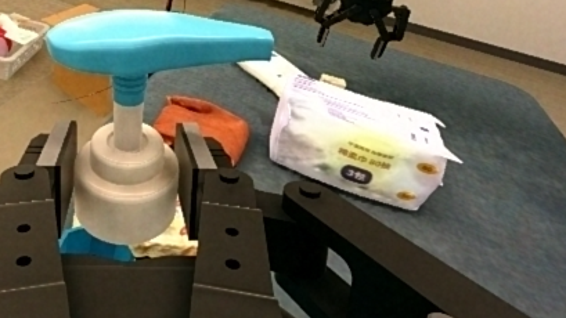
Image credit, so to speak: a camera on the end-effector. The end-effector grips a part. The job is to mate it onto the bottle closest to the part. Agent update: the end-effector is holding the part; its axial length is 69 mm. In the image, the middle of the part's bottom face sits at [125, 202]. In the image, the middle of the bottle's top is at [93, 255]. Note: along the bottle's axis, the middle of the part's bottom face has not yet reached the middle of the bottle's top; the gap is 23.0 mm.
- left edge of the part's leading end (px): [75, 197]
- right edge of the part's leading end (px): [176, 208]
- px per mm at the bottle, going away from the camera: 2.4
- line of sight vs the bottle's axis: 39 degrees
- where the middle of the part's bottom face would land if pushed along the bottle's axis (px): [116, 247]
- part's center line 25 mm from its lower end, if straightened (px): [136, 146]
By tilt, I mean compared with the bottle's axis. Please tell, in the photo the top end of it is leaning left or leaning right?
left
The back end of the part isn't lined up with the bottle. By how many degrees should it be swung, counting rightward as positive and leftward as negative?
+7°
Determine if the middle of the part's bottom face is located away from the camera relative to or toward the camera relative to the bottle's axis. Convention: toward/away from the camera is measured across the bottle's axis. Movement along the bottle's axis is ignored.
away
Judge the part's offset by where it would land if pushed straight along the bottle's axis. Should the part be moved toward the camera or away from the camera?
toward the camera
